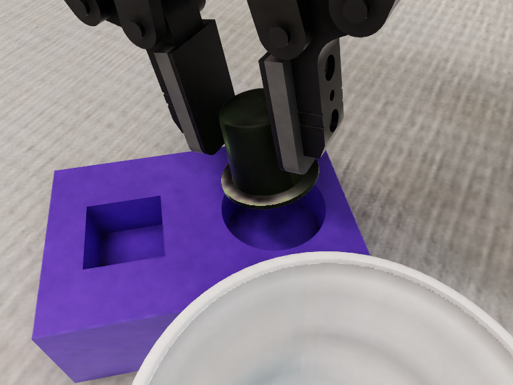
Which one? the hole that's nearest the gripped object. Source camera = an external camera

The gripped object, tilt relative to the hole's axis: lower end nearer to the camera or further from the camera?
nearer
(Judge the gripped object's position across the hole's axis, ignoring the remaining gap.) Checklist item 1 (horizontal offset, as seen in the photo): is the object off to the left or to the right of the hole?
Left
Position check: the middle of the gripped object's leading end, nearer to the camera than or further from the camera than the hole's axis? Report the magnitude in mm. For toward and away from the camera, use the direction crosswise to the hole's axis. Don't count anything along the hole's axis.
7.3 mm further
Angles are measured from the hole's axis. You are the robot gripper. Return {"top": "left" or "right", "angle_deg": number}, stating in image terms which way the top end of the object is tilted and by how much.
{"top": "left", "angle_deg": 10}
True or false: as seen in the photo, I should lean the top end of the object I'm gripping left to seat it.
False
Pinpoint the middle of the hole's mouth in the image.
(273, 206)
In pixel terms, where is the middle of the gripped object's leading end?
(270, 175)
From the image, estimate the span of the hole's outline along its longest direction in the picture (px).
104
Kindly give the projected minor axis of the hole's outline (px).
82
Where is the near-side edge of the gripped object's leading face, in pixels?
(267, 209)
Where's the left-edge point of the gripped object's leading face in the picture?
(222, 180)
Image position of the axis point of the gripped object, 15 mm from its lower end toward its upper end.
(262, 140)
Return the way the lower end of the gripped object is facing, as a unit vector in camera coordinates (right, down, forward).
[0.18, 0.73, 0.66]
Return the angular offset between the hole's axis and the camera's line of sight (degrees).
38
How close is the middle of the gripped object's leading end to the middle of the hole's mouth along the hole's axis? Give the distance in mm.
8.2 mm
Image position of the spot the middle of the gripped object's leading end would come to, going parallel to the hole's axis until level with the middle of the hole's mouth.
(269, 190)
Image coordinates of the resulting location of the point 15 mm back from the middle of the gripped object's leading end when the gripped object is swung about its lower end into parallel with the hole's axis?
(270, 144)
